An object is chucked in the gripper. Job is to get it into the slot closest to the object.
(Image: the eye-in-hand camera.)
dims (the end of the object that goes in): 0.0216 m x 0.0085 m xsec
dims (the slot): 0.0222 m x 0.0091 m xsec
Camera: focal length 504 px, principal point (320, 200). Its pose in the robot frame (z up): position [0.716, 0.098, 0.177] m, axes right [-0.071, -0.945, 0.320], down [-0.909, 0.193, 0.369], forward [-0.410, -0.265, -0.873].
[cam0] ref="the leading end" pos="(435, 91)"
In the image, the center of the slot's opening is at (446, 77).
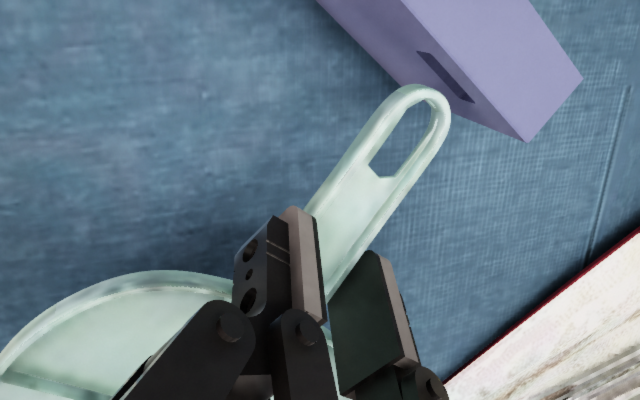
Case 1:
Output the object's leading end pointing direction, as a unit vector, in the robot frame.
[0.75, -0.66, 0.01]

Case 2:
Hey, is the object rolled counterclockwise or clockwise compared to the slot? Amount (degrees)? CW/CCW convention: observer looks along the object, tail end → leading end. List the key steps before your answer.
Across its leading end, its midline runs from (424, 80) to (447, 100)
Matched to the slot, that would run from (424, 80) to (447, 100)
So it's rolled about 0°
Answer: 0°

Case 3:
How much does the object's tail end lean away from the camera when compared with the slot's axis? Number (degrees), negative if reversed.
3

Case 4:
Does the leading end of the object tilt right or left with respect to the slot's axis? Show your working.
Leading end at (435, 91)
30 mm back along its center line: (373, 177)
If it were straight, that would be at (367, 173)
The difference has a component of 7.1 px right
At about 3.46 px/mm, that's 7.1 / 3.46 = 2.1 mm
Its tail end leans asin(2.1 / 30) = 4° that way, so its leading end points left
Answer: Left

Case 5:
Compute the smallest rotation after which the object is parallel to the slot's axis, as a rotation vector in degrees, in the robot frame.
[1, 1, -5]

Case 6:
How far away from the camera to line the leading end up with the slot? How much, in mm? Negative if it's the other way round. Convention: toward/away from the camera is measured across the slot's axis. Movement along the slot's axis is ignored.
-0.2

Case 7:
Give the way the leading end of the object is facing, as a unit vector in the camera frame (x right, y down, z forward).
[0.57, -0.81, -0.15]

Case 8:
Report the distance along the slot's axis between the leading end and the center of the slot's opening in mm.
4.6 mm

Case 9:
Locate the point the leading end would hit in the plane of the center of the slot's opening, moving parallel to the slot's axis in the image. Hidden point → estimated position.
(446, 78)

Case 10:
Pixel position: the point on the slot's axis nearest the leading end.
(435, 90)

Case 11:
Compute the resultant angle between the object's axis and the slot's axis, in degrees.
5
